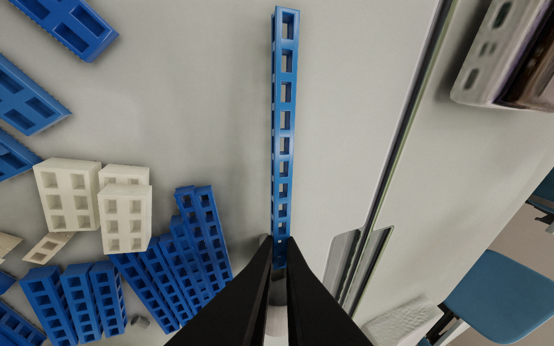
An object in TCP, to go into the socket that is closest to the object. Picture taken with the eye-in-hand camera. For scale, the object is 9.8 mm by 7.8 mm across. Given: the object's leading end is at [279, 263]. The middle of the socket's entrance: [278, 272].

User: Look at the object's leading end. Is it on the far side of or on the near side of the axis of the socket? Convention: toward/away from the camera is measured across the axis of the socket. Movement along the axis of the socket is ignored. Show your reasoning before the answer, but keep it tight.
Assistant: Leading end at [279, 263], socket at [278, 272]
Gap along the axis ≈ 4.2 mm
Pushed straight in, it lands at [278, 268]
Its miss has a component of 4.0 px to the far side
Scale that way ≈ 1.49 px/mm
Offset = 4.0 / 1.49 = 2.7 mm
=> far side
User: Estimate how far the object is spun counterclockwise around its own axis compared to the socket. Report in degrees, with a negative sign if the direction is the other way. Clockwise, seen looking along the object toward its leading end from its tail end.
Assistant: -4
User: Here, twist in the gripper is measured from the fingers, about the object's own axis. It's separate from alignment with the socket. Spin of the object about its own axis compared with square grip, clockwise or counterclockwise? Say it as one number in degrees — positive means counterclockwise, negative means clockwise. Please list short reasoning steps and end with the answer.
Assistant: Across its leading end, its midline runs from [271, 265] to [286, 262]
Square in the fingers, that would run from [271, 263] to [286, 264]
So it's rolled about 19° counterclockwise
=> 19
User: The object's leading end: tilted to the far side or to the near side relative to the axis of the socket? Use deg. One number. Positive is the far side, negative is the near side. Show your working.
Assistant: Leading end at [279, 263]
50 mm back along its center line: [280, 191]
If it were straight, that would be at [283, 198]
The difference has a component of 6.8 px to the far side
At about 1.05 px/mm, that's 6.8 / 1.05 = 6.5 mm
Its tail end leans asin(6.5 / 50) = 7° that way, so its leading end points to the near side
=> -7
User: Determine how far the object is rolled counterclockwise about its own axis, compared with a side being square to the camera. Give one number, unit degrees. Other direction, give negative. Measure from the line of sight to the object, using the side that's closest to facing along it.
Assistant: 18
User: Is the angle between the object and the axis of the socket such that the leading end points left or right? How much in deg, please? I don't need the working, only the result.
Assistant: right, 2 degrees
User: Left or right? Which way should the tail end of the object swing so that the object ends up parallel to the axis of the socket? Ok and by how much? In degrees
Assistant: right, 2 degrees
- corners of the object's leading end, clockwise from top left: [270, 260], [284, 257], [288, 267], [273, 270]
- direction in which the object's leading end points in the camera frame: [-0.01, 0.95, 0.32]
